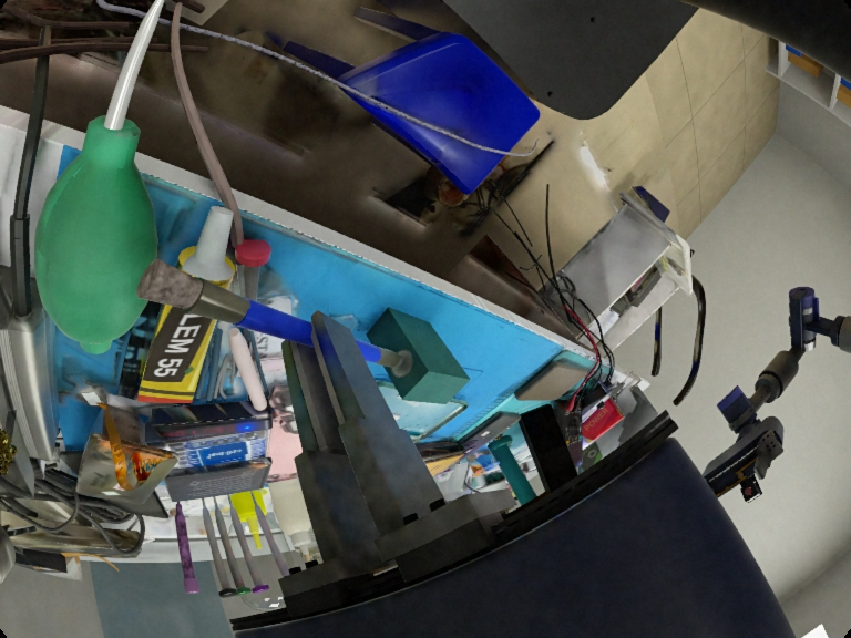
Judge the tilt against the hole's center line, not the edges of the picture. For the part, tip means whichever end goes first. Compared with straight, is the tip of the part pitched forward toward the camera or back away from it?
The tip is pitched back away from the camera.
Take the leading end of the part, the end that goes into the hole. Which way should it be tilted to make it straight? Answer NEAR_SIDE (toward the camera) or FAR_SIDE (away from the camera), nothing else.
NEAR_SIDE
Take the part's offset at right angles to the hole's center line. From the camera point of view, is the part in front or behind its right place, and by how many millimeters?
Behind, 2.1 mm
